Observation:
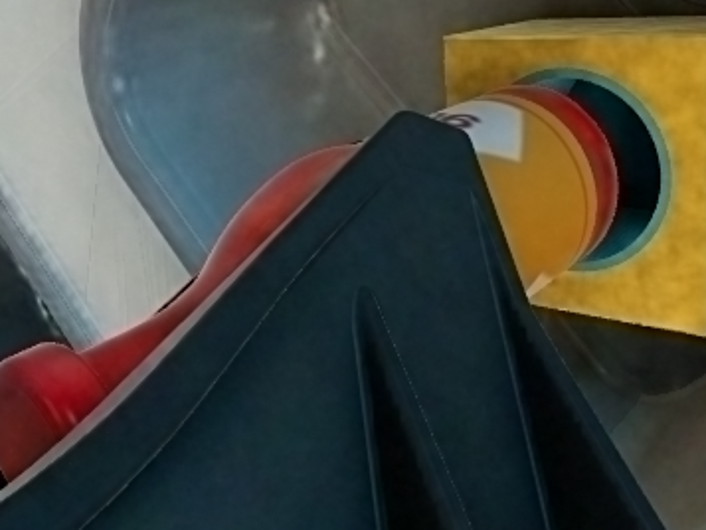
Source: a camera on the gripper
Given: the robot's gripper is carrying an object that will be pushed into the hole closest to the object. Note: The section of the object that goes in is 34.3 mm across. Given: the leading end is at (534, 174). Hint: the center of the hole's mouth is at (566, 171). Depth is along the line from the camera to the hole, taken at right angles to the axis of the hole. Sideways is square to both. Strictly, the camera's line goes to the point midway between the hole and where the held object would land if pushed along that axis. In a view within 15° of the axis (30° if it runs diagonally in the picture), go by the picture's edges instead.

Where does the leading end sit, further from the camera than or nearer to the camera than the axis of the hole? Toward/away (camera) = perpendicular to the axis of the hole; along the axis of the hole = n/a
Further
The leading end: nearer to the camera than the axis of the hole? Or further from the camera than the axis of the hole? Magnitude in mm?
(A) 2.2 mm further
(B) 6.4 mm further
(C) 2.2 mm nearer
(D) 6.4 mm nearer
A
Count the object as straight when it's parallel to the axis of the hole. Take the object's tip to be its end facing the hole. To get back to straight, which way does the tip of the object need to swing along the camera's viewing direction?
Away from the camera
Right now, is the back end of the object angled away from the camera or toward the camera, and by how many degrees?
Away from the camera, 4.7 degrees
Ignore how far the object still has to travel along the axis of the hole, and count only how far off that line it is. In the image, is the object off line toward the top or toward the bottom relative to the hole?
Toward the top
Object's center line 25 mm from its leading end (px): (460, 214)
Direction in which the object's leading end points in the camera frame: [0.62, -0.23, 0.75]
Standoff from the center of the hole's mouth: 7.4 mm
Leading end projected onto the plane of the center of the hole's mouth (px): (550, 165)
